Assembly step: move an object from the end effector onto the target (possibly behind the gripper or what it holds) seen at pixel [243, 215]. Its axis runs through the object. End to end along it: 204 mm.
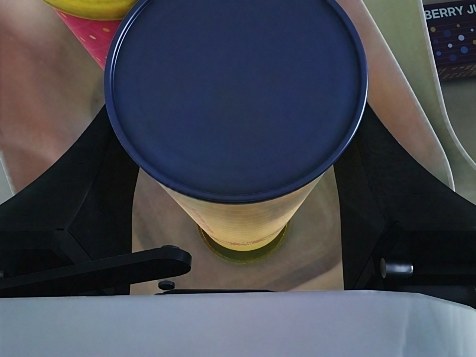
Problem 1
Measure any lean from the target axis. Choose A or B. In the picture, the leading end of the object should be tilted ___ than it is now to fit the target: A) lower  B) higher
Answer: B
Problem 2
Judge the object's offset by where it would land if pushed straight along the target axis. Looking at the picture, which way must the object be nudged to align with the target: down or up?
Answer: Down
